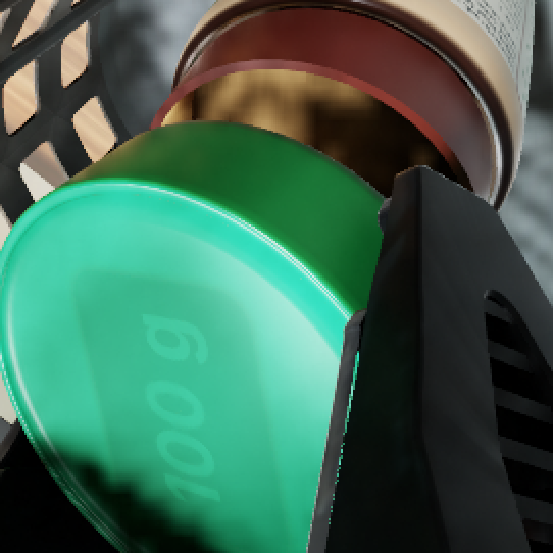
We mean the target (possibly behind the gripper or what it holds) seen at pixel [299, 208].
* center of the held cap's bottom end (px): (246, 332)
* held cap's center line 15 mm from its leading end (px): (194, 393)
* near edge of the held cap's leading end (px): (334, 158)
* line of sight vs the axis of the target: 44°
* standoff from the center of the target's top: 25.8 mm
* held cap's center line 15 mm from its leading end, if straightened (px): (209, 417)
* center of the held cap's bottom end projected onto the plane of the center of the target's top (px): (296, 220)

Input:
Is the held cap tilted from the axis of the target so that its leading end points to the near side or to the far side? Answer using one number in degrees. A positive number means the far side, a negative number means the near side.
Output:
10

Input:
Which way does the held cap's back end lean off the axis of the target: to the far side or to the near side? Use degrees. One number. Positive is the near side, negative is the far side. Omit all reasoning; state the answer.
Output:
10

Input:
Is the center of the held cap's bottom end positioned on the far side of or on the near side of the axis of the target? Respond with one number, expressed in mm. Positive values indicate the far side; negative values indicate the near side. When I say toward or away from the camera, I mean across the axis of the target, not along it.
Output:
2.9

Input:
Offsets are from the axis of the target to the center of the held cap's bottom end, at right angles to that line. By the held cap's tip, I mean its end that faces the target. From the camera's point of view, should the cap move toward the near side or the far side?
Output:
Toward the near side.
